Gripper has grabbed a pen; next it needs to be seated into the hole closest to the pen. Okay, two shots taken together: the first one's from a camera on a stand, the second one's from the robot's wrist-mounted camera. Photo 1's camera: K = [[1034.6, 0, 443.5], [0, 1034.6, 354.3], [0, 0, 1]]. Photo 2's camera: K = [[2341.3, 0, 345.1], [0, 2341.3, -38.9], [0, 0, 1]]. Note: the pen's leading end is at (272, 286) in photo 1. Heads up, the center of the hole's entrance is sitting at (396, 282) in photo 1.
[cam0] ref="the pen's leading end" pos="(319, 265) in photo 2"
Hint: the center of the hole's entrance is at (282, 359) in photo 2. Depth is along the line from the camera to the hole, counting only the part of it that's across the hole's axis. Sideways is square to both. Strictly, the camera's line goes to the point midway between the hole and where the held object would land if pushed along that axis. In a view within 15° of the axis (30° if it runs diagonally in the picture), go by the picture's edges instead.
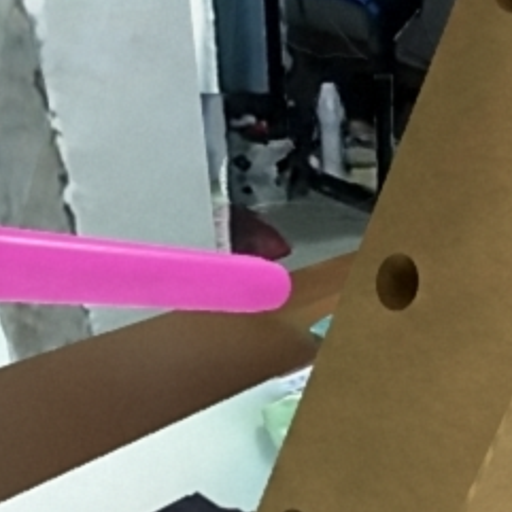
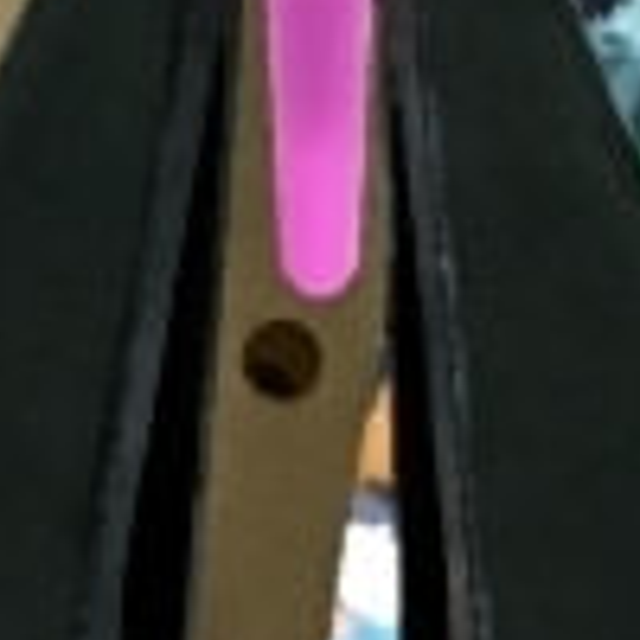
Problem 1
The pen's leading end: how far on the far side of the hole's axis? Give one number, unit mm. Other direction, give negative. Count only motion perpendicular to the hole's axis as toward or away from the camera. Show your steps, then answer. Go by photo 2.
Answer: Photo 2: leading end at (319, 265), hole at (282, 359)
Photo 1: leading end at (272, 286), hole at (396, 282)
Let g be the gap along the axis, d the offset away from photo 2's camera, and s the offset to the right in photo 2
s ≈ -1.4 mm
In photo 2 it looks 9.4 mm out along the axis: 0.31 g + 0.95 d + 0.01 s = 9.4
In photo 1 it looks 16.4 mm out along the axis: 0.67 g + 0.47 d + 0.57 s = 16.4
Solving: g = 24.3 mm, d = 2.0 mm
=> 2.0
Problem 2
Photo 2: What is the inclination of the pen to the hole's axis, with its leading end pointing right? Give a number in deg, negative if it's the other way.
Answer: 8
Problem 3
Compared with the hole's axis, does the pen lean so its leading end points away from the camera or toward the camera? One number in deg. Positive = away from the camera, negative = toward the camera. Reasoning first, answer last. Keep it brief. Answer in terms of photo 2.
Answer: Leading end at (319, 265)
50 mm back along its center line: (319, 74)
If it were straight, that would be at (432, 61)
The difference has a component of 63.0 px toward the camera
At about 11.85 px/mm, that's 63.0 / 11.85 = 5.3 mm
Its back end leans asin(5.3 / 50) = 6° that way, so its leading end points away from the camera
=> 6
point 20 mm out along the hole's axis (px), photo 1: (298, 270)
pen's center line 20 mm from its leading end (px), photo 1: (162, 277)
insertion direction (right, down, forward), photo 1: [0.64, 0.02, 0.77]
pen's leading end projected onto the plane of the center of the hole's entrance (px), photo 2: (279, 337)
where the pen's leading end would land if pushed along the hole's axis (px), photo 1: (394, 297)
